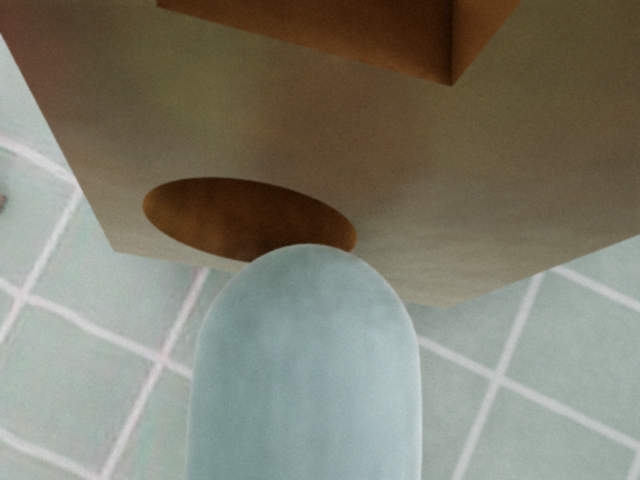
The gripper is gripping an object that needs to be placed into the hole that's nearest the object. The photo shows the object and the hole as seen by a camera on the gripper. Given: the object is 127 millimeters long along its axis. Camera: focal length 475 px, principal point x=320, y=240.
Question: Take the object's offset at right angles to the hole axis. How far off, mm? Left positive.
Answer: -9.1 mm
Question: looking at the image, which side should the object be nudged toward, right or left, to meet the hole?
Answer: left
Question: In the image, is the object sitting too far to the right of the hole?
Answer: Yes
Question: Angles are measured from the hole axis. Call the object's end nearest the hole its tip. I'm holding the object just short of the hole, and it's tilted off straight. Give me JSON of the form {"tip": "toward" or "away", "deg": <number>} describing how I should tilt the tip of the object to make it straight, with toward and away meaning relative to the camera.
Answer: {"tip": "away", "deg": 4}
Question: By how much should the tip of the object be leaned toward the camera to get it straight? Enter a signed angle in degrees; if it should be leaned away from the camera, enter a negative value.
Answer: -4°
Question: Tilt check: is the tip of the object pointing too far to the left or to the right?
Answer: left
